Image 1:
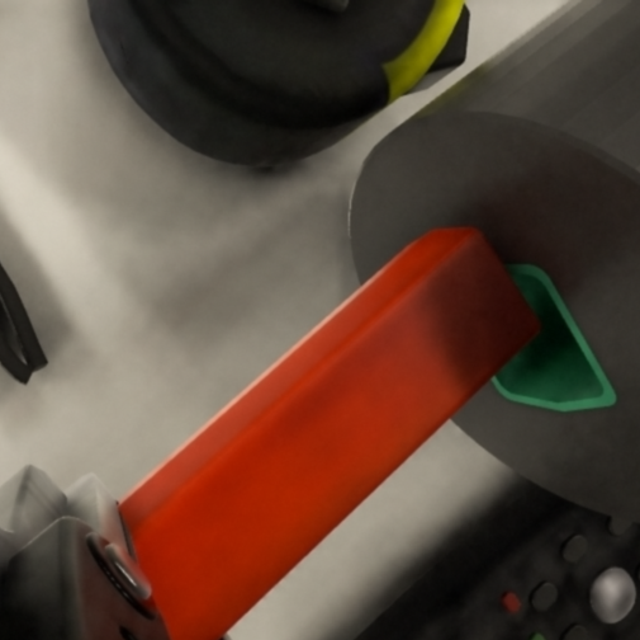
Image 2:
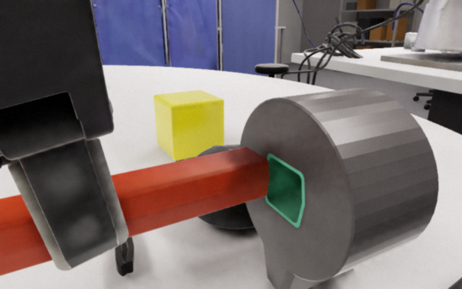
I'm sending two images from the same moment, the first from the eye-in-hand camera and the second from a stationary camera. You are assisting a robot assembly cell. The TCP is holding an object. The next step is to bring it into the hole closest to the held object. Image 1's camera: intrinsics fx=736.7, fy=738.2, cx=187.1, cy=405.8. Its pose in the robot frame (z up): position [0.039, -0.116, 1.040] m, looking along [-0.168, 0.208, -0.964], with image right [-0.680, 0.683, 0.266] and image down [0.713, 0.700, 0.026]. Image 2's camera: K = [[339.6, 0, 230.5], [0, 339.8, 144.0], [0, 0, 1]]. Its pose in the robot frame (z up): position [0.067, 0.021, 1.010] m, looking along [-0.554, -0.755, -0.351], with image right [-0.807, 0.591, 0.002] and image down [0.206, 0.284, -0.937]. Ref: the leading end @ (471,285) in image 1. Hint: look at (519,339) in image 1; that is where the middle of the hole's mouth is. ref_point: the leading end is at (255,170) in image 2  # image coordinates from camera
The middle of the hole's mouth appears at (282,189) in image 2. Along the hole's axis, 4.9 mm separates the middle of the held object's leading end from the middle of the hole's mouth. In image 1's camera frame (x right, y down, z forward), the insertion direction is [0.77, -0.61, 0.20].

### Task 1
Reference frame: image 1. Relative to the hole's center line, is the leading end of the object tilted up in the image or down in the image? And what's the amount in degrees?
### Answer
3° up

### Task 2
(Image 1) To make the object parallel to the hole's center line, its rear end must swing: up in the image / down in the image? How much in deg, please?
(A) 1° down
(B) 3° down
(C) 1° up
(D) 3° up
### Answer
D

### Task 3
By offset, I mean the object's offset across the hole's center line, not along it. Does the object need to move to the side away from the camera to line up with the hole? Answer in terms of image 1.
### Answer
Yes
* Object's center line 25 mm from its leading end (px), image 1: (349,397)
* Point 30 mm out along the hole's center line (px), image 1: (378,462)
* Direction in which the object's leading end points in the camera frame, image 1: [0.74, -0.64, 0.19]
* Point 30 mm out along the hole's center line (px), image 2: (215,207)
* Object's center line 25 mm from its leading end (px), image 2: (203,184)
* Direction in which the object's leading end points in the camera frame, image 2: [0.86, -0.17, 0.48]
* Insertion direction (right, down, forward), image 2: [0.88, -0.16, 0.44]
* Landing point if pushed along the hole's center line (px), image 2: (265,168)
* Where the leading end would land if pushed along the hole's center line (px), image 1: (495,266)
